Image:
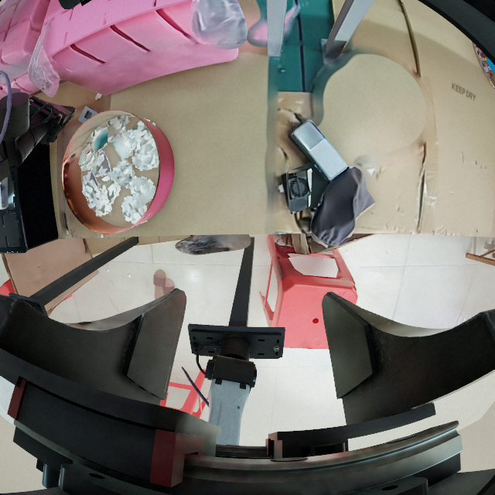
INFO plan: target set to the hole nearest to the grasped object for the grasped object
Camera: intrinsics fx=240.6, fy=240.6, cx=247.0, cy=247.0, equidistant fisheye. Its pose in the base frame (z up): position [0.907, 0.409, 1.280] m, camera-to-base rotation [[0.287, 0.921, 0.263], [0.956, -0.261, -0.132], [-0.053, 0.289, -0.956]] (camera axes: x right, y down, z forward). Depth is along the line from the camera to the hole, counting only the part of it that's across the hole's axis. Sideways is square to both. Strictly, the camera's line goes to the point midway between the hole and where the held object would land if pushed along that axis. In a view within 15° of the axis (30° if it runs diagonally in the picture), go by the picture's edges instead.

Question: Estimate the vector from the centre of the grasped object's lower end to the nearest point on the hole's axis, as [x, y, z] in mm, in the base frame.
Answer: [0.5, 3.7, 0.0]

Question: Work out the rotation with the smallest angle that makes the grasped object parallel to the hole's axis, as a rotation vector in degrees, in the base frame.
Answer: [0, 0, 0]

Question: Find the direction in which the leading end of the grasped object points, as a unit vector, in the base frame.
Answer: [-0.01, 0.01, -1.00]

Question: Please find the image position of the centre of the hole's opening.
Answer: (88, 115)

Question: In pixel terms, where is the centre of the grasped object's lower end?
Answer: (72, 112)

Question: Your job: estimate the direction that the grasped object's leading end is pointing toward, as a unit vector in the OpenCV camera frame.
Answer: [0.06, -0.30, 0.95]

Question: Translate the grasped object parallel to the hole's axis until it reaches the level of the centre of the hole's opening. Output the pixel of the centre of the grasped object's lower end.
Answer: (87, 115)
